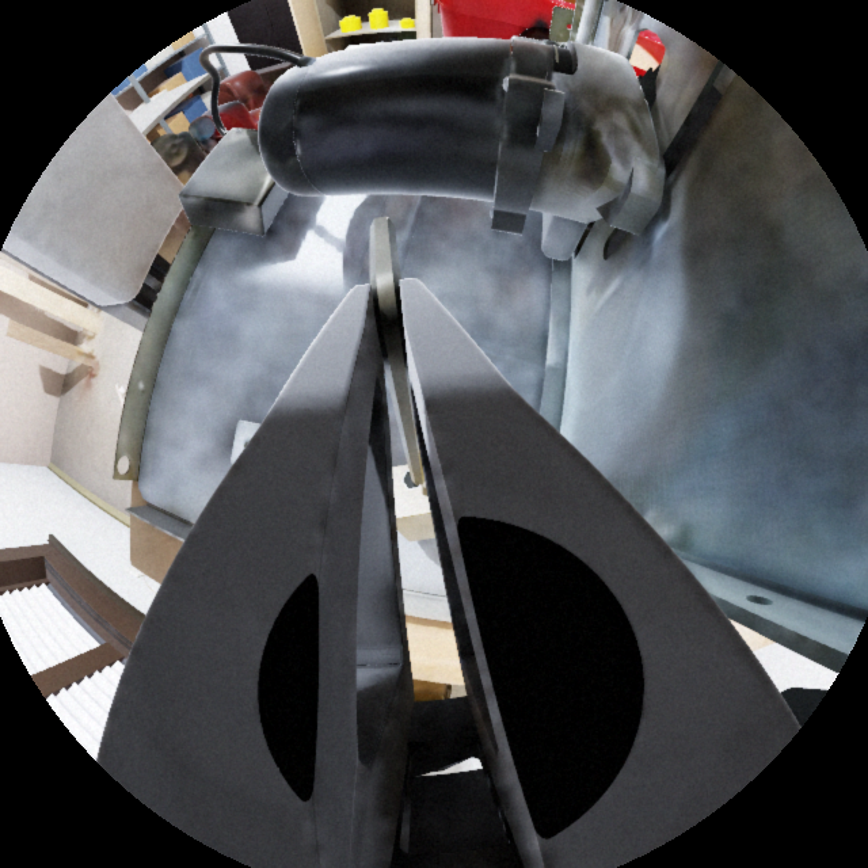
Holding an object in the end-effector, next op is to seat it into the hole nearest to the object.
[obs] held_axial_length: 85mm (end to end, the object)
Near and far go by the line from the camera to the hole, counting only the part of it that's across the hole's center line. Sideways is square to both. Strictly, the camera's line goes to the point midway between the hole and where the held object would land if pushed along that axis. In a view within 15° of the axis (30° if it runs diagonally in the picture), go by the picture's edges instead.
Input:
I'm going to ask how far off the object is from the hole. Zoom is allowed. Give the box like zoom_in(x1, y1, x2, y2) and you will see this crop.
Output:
zoom_in(340, 410, 480, 550)
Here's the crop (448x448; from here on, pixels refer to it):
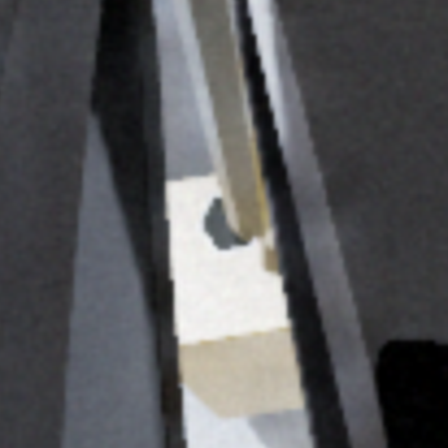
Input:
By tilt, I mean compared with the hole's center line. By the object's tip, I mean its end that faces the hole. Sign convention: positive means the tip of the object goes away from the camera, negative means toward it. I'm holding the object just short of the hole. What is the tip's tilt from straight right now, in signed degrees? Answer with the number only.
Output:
3
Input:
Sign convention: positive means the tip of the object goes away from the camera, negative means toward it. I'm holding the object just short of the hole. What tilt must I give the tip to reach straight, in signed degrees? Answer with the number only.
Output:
-3
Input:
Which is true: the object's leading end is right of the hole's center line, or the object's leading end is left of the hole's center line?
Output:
Right
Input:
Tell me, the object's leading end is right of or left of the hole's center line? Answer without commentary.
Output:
Right
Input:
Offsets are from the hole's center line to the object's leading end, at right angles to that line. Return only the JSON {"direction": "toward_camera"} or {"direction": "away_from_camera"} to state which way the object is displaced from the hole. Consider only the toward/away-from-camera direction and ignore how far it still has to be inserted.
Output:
{"direction": "toward_camera"}
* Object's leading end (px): (251, 221)
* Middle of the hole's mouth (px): (231, 221)
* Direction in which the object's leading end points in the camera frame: [0.02, 0.47, 0.88]
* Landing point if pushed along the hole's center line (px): (260, 242)
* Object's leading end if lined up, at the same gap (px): (220, 199)
